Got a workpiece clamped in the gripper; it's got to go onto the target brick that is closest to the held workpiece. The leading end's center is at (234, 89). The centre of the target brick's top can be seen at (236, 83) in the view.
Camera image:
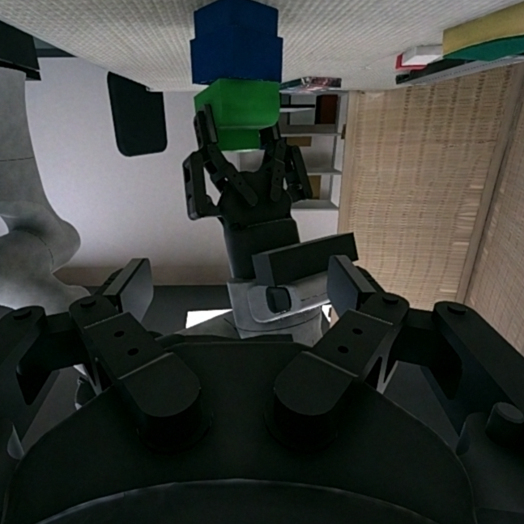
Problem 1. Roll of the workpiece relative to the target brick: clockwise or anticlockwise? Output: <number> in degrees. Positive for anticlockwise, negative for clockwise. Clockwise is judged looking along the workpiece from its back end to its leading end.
13
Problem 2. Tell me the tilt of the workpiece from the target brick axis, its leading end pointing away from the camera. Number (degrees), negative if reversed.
8
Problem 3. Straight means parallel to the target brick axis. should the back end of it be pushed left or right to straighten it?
left
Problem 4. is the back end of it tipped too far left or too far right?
right
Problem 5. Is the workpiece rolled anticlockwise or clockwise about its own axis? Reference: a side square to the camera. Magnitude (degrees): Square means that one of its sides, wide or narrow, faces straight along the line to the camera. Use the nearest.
Clockwise, 30°
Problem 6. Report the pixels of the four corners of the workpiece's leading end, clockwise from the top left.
(193, 97), (219, 78), (279, 81), (245, 98)
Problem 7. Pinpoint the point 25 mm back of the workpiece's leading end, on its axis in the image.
(236, 116)
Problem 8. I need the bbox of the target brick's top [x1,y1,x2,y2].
[191, 76, 281, 88]
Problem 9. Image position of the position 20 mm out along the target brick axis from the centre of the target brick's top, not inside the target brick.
(236, 105)
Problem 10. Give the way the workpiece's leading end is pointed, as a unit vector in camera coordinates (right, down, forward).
[-0.09, -0.97, -0.23]
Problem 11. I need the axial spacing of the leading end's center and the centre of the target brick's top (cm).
0.58 cm
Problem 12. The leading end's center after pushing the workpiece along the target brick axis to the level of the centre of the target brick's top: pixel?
(234, 83)
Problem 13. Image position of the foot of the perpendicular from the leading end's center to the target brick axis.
(236, 89)
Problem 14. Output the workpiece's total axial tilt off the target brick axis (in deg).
9°
